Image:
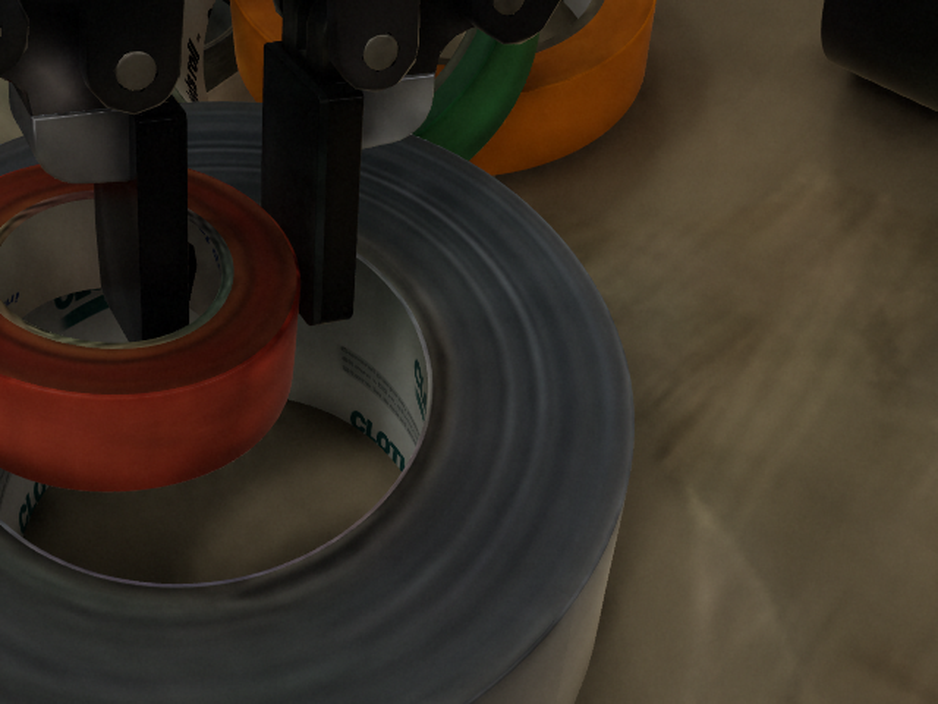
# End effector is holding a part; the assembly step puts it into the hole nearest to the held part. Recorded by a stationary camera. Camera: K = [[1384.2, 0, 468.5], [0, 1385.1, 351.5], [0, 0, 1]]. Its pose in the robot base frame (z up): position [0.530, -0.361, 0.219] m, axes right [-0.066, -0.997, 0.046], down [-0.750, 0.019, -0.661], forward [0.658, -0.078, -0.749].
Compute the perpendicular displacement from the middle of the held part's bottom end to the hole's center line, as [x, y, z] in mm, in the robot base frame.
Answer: [4.7, -10.9, 0.0]

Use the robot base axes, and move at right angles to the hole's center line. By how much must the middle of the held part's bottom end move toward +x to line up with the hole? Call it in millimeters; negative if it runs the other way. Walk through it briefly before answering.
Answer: Move to the right ≈ 11.6 mm, along [0.22, -0.98, 0.00]
Move further from the camera ≈ 2.3 mm, along [0.98, 0.22, 0.00]
x: 11.6 × 0.22 + 2.3 × 0.98 = 4.8 mm
Final answer: 4.8

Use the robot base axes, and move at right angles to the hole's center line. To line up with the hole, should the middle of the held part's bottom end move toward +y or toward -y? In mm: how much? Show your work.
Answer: Move to the right ≈ 11.6 mm, along [0.22, -0.98, 0.00]
Move further from the camera ≈ 2.3 mm, along [0.98, 0.22, 0.00]
y: 11.6 × -0.98 + 2.3 × 0.22 = -10.9 mm
Final answer: 10.9 mm -y

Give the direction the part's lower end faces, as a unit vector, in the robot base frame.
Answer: [-0.09, 0.13, -0.99]

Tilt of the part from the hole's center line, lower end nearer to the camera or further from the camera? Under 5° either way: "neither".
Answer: neither

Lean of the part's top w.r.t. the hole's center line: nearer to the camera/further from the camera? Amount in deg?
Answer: 4° further

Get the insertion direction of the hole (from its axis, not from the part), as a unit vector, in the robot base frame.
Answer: [0.00, 0.00, -1.00]

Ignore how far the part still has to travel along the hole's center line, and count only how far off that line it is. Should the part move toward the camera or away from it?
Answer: away

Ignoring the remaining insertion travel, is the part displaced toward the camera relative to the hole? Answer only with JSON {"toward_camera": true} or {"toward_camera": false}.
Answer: {"toward_camera": true}

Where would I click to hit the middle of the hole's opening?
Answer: (195, 378)

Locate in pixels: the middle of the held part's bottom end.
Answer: (113, 359)

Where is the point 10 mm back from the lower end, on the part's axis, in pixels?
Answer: (113, 309)

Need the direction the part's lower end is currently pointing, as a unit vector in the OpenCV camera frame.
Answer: [-0.17, 0.72, 0.67]

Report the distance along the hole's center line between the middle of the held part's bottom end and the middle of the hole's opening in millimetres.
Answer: 10.6 mm

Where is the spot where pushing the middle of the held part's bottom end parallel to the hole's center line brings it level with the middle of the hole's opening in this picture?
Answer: (123, 403)

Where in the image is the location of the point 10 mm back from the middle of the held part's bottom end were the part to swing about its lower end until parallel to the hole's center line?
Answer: (103, 313)
